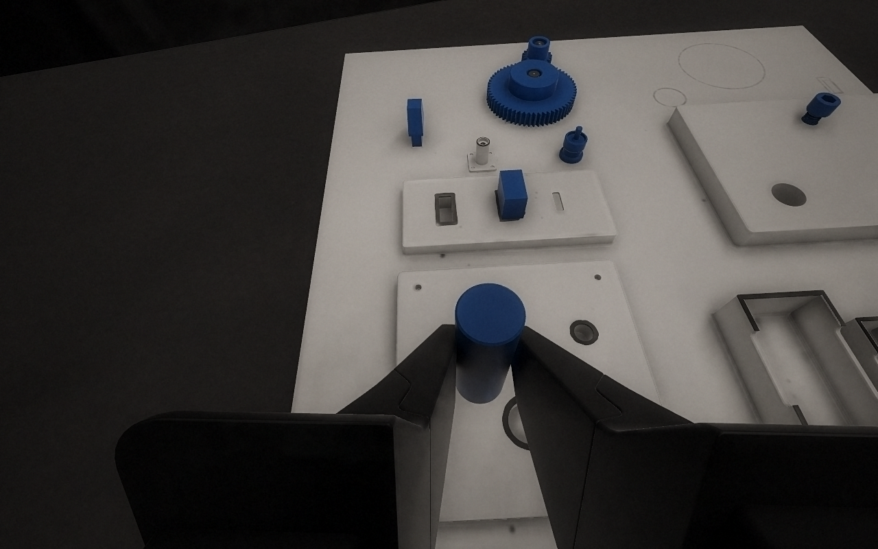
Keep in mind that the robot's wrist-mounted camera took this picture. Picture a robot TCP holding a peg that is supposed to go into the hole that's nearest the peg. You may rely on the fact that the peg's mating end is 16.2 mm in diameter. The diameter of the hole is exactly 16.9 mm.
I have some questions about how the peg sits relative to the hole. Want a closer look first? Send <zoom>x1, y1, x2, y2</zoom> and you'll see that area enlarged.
<zoom>370, 260, 590, 480</zoom>
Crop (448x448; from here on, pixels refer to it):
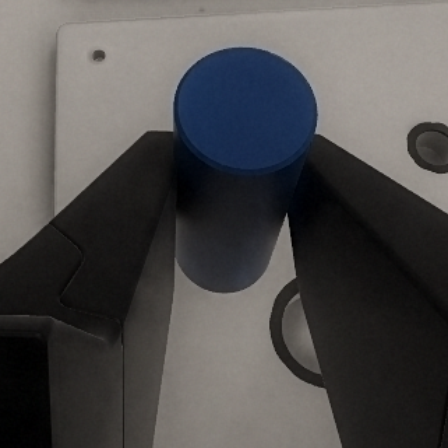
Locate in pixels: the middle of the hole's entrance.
(324, 329)
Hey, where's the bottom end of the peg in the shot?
(222, 244)
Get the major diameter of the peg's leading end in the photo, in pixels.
100 px
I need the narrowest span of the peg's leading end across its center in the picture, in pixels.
95 px
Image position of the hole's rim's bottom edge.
(329, 375)
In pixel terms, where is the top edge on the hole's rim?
(319, 285)
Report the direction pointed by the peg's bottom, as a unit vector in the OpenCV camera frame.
[0.04, 0.54, 0.84]
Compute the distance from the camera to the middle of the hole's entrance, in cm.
17.5 cm
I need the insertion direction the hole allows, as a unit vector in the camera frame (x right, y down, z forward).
[0.04, 0.53, 0.85]
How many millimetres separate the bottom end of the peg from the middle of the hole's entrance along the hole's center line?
Hard to tell from nearly end-on: roughly 35 to 53 mm. A side view would help.
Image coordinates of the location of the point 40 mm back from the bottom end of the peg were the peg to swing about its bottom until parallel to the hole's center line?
(238, 146)
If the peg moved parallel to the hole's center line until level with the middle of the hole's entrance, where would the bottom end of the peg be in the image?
(213, 300)
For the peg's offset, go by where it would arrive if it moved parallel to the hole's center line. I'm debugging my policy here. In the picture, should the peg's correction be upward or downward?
Downward
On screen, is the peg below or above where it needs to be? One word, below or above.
above
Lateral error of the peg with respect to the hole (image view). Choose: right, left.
Left
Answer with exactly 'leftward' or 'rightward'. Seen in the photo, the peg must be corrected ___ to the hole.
rightward
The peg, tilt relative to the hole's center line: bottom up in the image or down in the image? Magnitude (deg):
down, 1.0°
